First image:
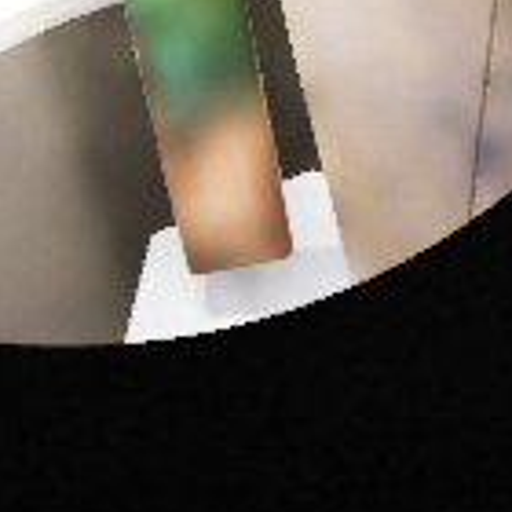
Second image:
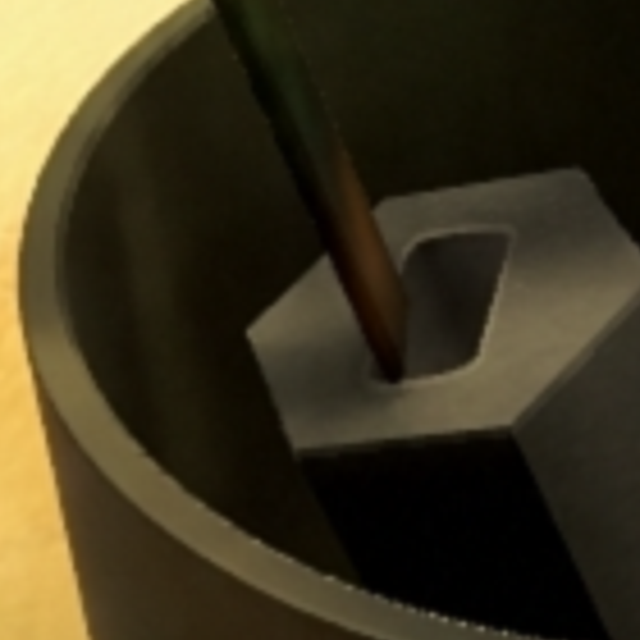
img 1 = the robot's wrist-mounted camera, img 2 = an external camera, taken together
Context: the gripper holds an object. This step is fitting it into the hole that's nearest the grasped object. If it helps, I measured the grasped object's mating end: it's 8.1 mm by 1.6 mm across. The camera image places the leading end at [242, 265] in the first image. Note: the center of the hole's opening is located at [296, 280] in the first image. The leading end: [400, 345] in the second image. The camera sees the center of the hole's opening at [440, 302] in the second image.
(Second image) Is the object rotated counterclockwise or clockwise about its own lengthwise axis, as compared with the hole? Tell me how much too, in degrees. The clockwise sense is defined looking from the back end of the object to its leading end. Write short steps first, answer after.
Across its leading end, its midline runs from [389, 348] to [411, 343]
Matched to the hole, that would run from [389, 346] to [411, 344]
So it's rolled about 10° counterclockwise
=> counterclockwise, 10°
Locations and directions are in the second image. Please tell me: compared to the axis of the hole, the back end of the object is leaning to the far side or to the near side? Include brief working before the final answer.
If it were straight, the object would be seen about 54° from end-on
It's seen about 52° from end-on
Its back end leans 54 - 52 = 2° to the near side, so its leading end points to the far side
=> near side
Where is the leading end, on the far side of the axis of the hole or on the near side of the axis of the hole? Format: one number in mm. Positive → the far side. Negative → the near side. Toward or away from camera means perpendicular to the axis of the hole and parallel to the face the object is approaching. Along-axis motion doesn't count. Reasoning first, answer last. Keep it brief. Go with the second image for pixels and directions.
The second image: leading end at [400, 345], hole at [440, 302]
The first image: leading end at [242, 265], hole at [296, 280]
Let g be the gap along the axis, d the offset away from the second image's camera, and s the offset to the right in the second image
s ≈ -3.4 mm
In the second image it looks -1.3 mm out along the axis: 0.82 g + 0.58 d + 0.01 s = -1.3
In the first image it looks -3.8 mm across the axis (right is positive): 0.95 d + 0.3 s = -3.8
Solving: g = 0.5 mm, d = -2.9 mm
=> -2.9
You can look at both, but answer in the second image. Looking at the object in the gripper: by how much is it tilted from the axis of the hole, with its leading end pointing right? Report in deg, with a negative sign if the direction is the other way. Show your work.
Leading end at [400, 345]
20 mm back along its center line: [288, 85]
If it were straight, that would be at [271, 87]
The difference has a component of 15.8 px right
At about 17.76 px/mm, that's 15.8 / 17.76 = 0.9 mm
Its back end leans asin(0.9 / 20) = 3° that way, so its leading end points left
=> -3
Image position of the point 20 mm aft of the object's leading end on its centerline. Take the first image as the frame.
[193, 44]
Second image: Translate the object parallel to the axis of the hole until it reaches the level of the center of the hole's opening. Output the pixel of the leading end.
[403, 351]
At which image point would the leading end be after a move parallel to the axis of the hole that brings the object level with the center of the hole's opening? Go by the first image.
[243, 270]
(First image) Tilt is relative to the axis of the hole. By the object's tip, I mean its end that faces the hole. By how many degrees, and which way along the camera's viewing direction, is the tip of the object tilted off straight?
3° away from the camera
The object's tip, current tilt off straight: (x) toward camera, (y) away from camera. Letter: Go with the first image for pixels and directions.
y
